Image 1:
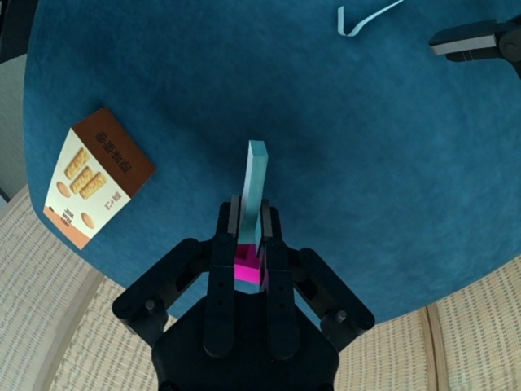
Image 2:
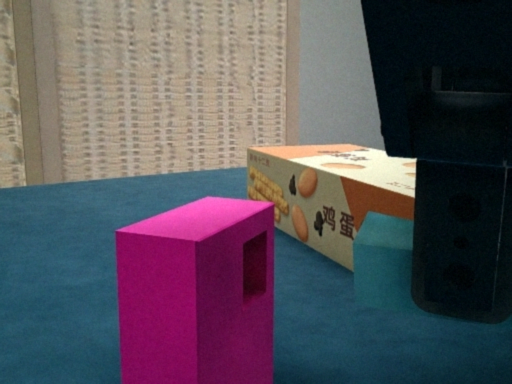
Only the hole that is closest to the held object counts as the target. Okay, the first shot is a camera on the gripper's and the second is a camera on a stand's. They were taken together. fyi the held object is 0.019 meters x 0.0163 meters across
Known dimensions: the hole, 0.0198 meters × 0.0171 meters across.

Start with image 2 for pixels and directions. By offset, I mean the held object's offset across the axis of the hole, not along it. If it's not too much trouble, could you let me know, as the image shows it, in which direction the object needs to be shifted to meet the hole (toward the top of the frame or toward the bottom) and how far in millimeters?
Toward the bottom of the frame, 7.1 mm

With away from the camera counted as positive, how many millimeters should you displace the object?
6.5 mm
